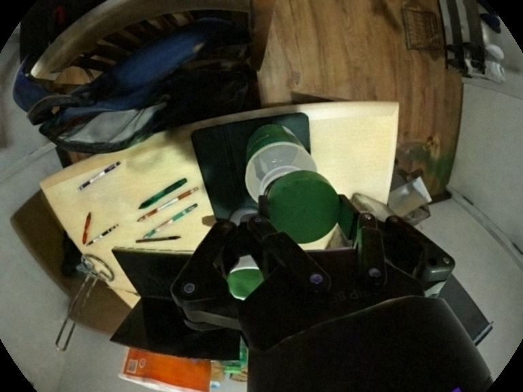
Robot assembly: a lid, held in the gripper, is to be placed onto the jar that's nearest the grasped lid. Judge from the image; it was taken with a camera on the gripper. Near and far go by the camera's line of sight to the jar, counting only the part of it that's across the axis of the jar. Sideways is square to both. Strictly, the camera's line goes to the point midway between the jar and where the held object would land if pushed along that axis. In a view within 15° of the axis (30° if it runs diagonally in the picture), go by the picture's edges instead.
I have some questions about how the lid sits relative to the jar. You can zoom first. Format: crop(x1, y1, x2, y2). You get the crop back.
crop(230, 140, 350, 260)
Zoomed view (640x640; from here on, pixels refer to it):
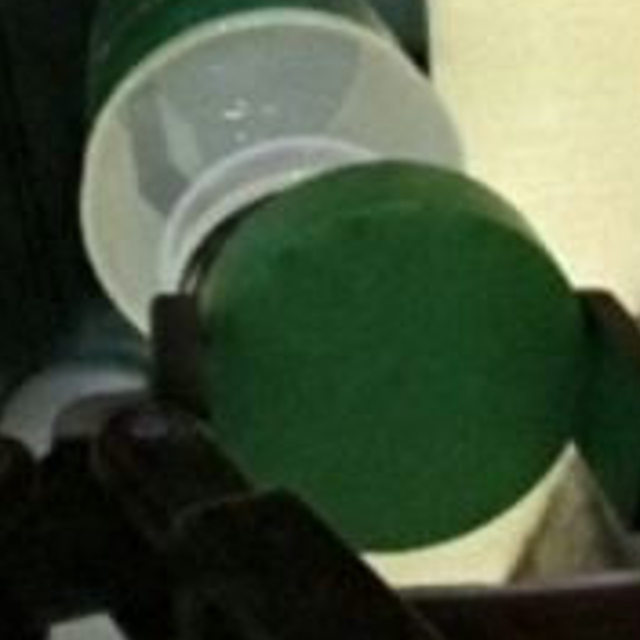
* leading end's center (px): (380, 339)
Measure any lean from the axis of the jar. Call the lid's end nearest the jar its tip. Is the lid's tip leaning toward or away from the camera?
It's leaning away from the camera.
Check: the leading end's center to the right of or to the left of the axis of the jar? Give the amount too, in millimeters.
right, 9.3 mm
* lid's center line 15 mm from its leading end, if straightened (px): (401, 395)
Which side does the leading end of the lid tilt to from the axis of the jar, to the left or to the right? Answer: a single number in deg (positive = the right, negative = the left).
1
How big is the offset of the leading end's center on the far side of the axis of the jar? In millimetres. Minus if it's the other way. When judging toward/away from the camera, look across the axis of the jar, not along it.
-3.0
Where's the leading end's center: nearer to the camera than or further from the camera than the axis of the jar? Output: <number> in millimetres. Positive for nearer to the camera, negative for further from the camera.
3.0
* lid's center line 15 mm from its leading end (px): (397, 386)
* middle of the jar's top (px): (311, 311)
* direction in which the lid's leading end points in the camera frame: [0.00, -0.42, 0.91]
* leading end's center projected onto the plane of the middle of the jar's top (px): (356, 280)
